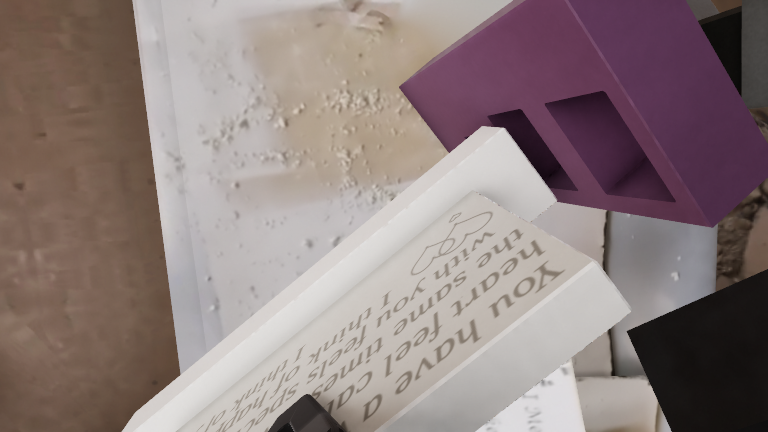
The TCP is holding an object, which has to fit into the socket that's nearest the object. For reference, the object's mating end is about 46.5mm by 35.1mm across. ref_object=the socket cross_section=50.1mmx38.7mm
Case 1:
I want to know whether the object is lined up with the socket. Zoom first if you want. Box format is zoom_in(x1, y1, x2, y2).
zoom_in(300, 60, 660, 420)
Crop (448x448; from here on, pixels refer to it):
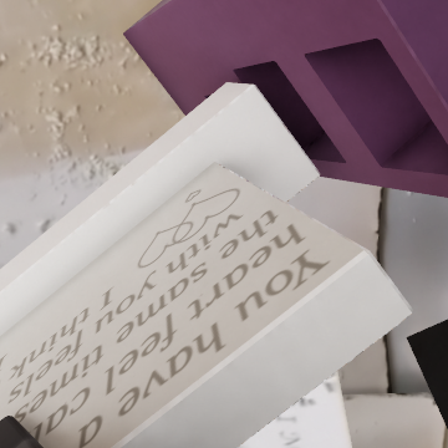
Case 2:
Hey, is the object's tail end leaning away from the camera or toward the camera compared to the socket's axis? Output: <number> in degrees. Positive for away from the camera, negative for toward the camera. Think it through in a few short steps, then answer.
If it were straight, the object would be seen about 70° from end-on
It's seen about 77° from end-on
Its tail end leans 77 - 70 = 7° away from the camera, so its leading end points toward the camera
=> 7
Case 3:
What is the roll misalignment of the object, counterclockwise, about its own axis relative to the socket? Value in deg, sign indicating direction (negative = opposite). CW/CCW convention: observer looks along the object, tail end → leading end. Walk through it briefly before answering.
Across its leading end, its midline runs from [240, 82] to [303, 167]
Matched to the socket, that would run from [240, 82] to [303, 167]
So it's rolled about 0°
=> 0
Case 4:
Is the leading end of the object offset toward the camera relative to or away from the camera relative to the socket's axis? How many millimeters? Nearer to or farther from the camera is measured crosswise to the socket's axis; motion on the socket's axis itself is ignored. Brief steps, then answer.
Leading end at [272, 125], socket at [286, 113]
Gap along the axis ≈ 6.5 mm
Pushed straight in, it lands at [283, 115]
Its miss has a component of 3.2 px away from the camera
Scale that way ≈ 0.94 px/mm
Offset = 3.2 / 0.94 = 3.4 mm
=> Away, 3.4 mm
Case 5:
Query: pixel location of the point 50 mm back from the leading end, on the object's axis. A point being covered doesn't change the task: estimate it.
[179, 201]
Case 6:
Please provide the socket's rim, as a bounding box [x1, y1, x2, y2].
[232, 60, 347, 163]
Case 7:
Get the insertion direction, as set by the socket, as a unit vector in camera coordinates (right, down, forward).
[0.76, -0.65, 0.07]
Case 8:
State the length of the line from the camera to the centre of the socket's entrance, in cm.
25.0 cm
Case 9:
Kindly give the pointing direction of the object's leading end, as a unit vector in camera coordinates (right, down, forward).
[0.77, -0.63, -0.07]
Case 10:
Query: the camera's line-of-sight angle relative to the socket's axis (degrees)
68°
